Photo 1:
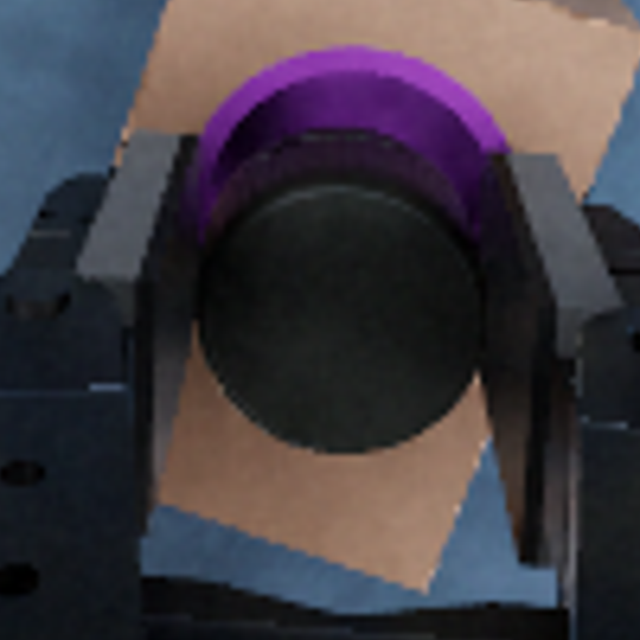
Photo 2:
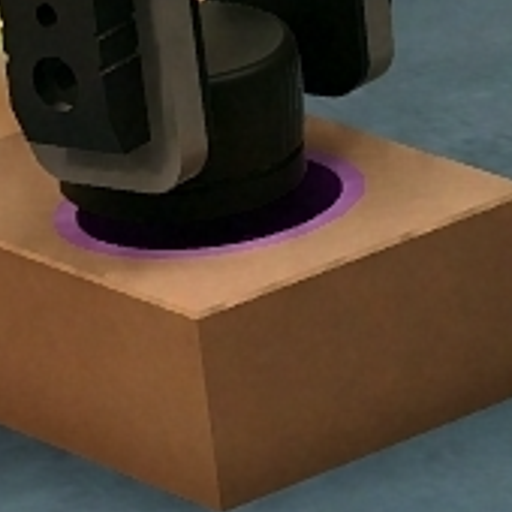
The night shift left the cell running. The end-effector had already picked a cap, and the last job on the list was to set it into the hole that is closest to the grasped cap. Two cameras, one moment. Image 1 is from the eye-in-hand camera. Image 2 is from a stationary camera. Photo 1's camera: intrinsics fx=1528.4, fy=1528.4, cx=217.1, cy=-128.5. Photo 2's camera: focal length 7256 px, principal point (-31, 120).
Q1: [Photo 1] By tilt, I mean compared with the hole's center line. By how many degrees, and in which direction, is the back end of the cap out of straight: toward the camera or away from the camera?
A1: 3°, toward the camera

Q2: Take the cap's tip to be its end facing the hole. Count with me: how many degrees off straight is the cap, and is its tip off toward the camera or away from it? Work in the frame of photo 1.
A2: 3 degrees, away from the camera.

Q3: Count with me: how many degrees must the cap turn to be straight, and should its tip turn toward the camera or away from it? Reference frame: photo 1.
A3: 3 degrees, toward the camera.

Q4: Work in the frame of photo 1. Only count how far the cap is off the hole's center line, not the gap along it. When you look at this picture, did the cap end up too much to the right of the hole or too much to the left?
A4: left

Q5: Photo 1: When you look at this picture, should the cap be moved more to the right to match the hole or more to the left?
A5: right

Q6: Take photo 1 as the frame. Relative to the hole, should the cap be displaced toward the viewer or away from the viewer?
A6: Toward the viewer

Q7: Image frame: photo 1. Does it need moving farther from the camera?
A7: No.

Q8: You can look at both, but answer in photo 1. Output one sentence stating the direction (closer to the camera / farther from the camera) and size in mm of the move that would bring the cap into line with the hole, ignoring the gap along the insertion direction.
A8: Move it 4.3 mm closer to the camera.
